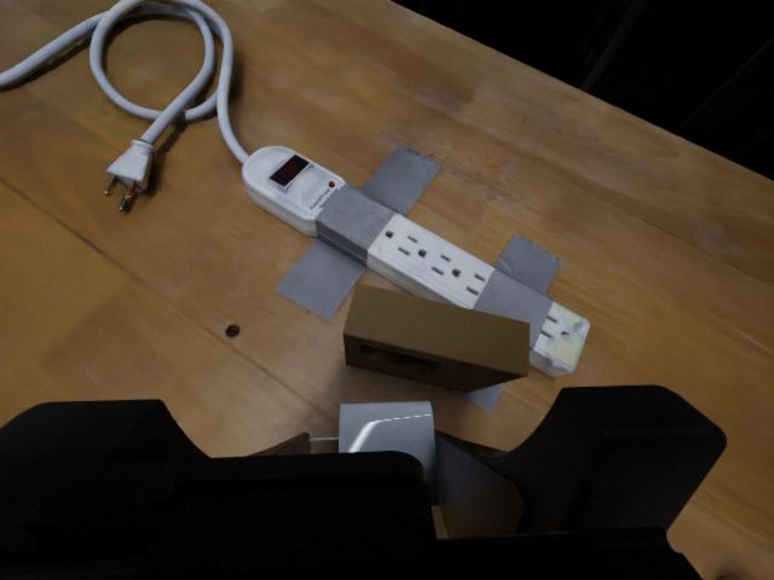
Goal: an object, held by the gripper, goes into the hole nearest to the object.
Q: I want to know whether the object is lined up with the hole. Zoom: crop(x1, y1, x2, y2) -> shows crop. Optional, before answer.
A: crop(300, 260, 490, 450)
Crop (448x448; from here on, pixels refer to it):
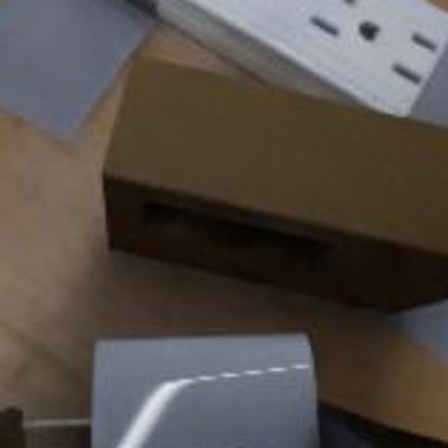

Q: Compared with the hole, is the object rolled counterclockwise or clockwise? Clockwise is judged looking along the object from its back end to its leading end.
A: counterclockwise

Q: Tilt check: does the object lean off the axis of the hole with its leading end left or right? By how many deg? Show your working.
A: Leading end at [200, 338]
10 mm back along its center line: [202, 390]
If it were straight, that would be at [190, 389]
The difference has a component of 11.9 px right
At about 4.97 px/mm, that's 11.9 / 4.97 = 2.4 mm
Its back end leans asin(2.4 / 10) = 14° that way, so its leading end points left
=> 14 degrees left
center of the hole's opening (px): [231, 235]
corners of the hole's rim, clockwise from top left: [143, 199], [338, 245], [307, 265], [140, 226]
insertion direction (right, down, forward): [0.20, -0.89, 0.41]
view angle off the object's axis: 87 degrees
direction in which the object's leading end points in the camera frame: [-0.04, -0.92, 0.40]
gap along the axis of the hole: 23.5 mm
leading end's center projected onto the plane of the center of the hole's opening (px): [222, 227]
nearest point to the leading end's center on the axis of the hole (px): [211, 343]
